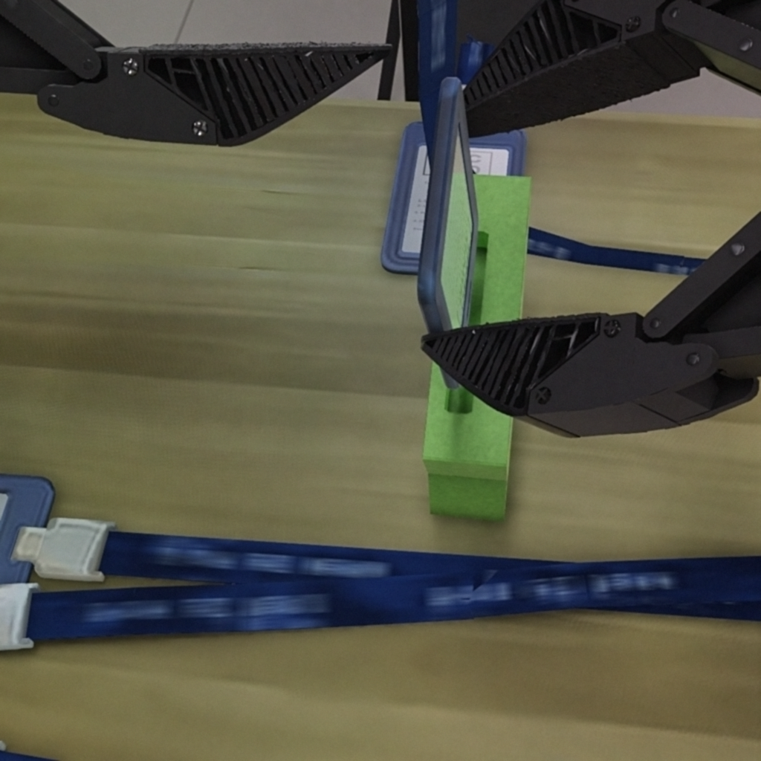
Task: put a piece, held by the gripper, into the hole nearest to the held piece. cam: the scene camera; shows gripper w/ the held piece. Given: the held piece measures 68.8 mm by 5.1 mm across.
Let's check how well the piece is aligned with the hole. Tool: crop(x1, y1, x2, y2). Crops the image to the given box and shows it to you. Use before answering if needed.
crop(320, 130, 710, 520)
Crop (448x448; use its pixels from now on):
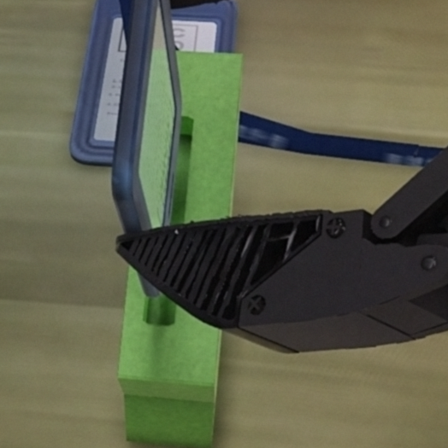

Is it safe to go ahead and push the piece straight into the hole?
Yes. It's lined up and straight, so guide it straight in.

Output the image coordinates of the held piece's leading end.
(164, 202)

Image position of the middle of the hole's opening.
(168, 218)

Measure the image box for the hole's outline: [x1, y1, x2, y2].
[142, 114, 194, 326]

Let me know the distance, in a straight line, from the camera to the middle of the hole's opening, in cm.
41.5 cm

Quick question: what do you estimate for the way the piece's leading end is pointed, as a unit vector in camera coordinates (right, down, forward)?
[0.14, 0.25, 0.96]

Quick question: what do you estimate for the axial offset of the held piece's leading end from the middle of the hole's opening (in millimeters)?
16

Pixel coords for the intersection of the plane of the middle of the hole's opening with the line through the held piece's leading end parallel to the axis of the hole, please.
(166, 217)
